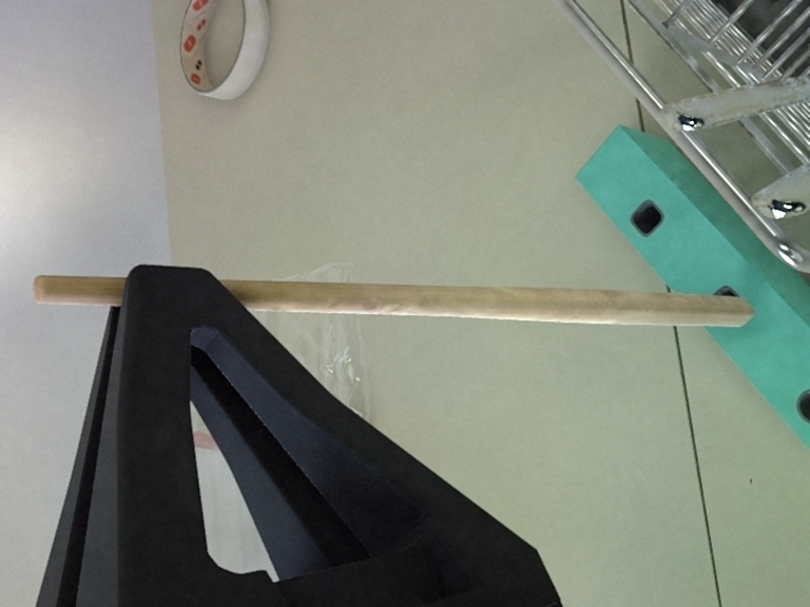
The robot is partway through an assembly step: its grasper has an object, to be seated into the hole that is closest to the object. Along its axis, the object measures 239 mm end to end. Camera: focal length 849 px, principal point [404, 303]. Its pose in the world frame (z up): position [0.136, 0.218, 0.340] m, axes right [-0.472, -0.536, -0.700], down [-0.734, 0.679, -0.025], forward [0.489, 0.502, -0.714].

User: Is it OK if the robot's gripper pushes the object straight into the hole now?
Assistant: No. Swing the object's tail end 2° nearer to the camera, pivoting on its leading end. Shift the object 1.9 mm toward the top of the picture and 8.5 mm further from the camera. Then push it straight in.
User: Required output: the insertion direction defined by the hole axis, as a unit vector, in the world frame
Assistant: [0.00, 0.00, -1.00]
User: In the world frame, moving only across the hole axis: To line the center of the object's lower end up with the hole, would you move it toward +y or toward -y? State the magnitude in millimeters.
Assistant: +y, 4.6 mm
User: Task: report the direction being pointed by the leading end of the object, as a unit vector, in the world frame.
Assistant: [-0.03, -0.03, -1.00]
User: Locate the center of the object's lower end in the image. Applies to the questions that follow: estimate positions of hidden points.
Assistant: [741, 311]
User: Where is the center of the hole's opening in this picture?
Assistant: [724, 305]
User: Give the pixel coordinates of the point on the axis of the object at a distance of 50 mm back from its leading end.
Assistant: [667, 309]
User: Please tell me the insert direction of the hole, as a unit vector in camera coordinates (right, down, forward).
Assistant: [0.70, 0.02, 0.71]
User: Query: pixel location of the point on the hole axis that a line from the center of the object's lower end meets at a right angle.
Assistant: [717, 305]
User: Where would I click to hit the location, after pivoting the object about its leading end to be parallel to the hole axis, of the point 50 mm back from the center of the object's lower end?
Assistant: [673, 308]
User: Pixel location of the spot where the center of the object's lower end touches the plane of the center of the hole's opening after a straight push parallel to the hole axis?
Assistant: [748, 312]
